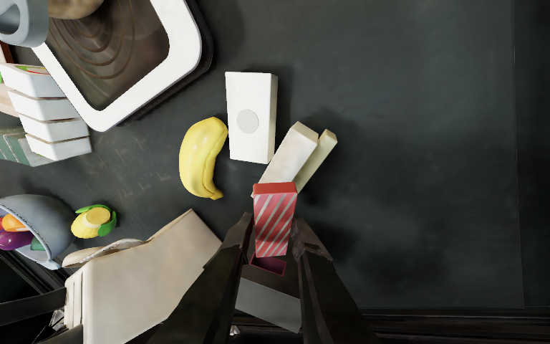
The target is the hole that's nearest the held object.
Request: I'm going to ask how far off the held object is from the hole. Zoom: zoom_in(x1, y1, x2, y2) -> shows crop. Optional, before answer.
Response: zoom_in(210, 110, 410, 310)
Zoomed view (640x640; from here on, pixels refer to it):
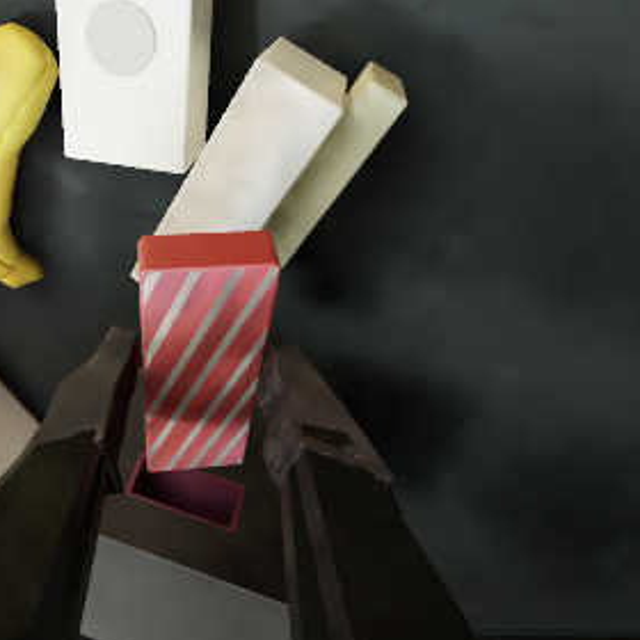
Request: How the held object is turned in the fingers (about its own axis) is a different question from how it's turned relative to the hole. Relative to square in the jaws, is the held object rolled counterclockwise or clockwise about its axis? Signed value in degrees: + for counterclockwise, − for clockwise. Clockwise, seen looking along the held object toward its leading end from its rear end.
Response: 8
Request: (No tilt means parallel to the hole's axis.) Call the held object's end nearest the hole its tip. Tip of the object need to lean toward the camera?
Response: Yes
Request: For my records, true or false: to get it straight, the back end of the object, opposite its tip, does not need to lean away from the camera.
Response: False
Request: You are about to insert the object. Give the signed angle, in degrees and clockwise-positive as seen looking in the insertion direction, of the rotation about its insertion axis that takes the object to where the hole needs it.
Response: +23°
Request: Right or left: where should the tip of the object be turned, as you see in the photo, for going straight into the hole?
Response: left
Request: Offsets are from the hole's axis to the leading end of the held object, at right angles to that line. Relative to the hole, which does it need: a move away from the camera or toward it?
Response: away
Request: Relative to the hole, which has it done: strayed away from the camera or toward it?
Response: toward
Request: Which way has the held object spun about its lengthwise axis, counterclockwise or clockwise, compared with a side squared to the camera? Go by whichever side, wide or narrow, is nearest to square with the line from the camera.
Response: Counterclockwise
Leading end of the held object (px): (194, 451)
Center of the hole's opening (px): (185, 489)
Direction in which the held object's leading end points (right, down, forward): [-0.05, 0.77, 0.64]
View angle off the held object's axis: 26 degrees
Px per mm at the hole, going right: 3.5
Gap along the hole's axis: 20.9 mm
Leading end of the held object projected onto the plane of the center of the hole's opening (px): (183, 502)
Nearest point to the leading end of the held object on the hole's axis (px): (196, 438)
